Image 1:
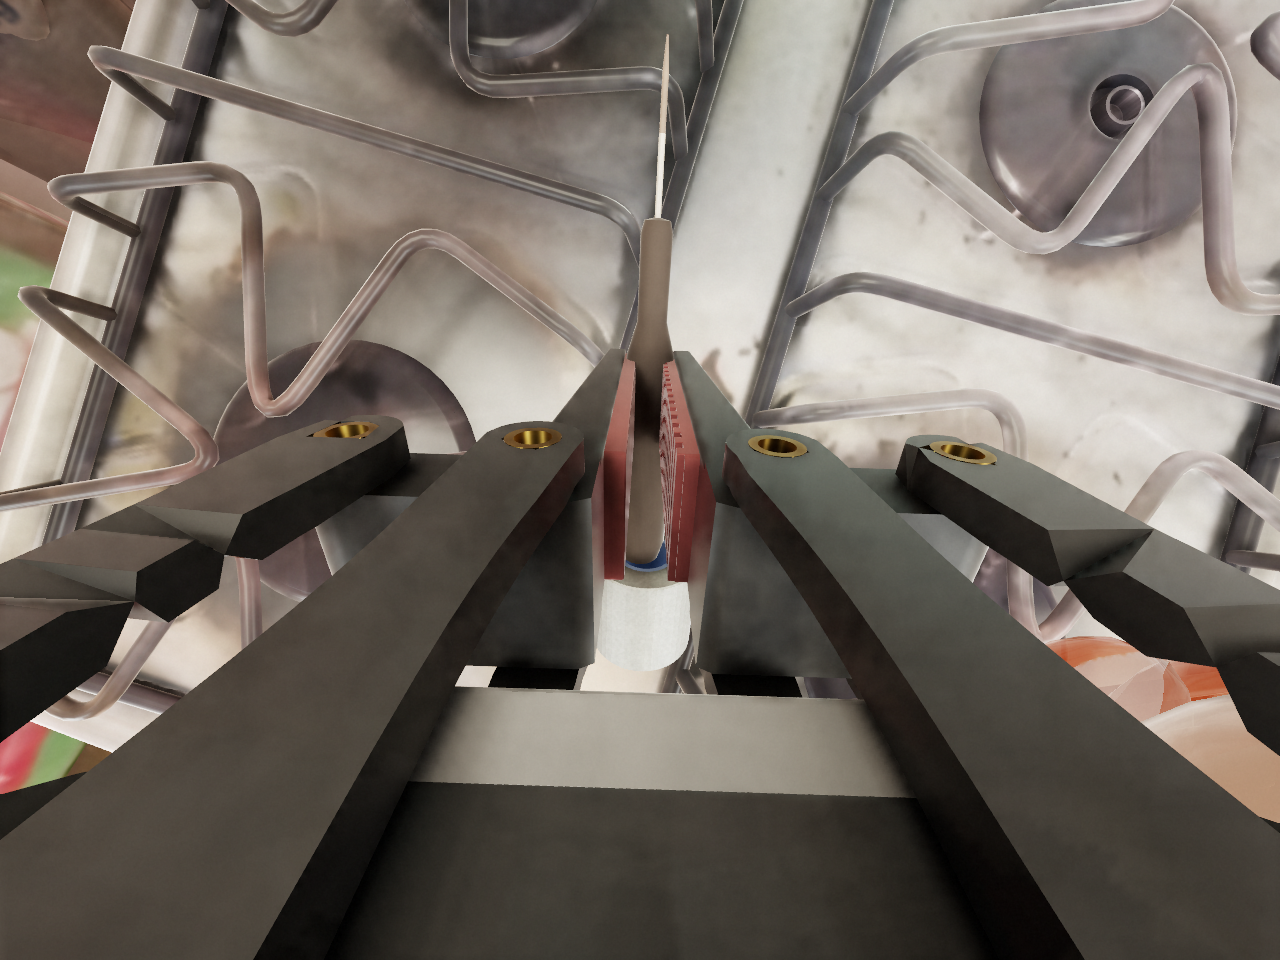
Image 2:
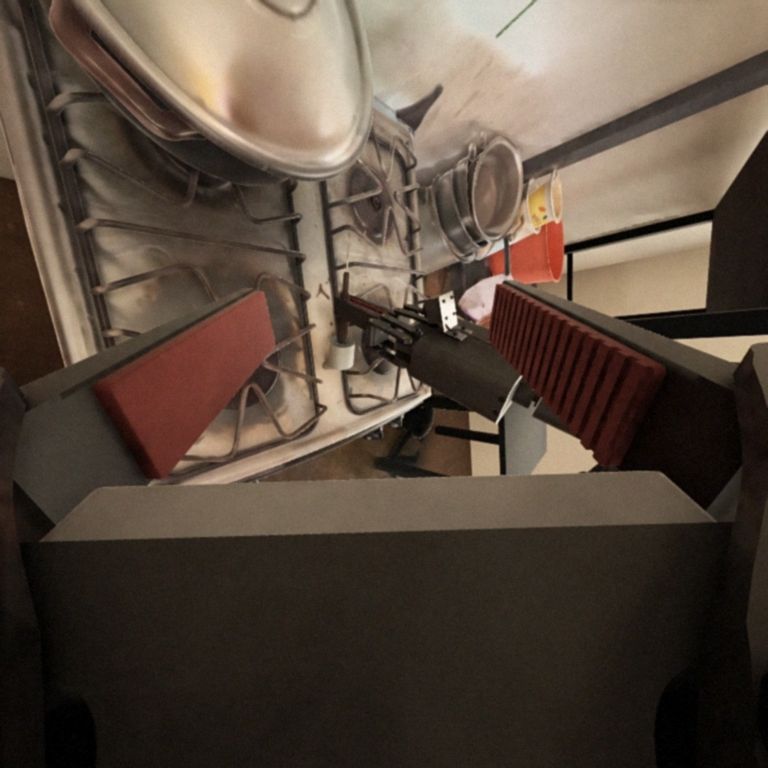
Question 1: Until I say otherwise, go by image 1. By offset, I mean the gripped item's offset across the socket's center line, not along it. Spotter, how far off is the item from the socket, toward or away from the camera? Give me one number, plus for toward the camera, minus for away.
+1.8 mm

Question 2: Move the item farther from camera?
Yes

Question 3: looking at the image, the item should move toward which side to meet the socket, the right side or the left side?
the right side
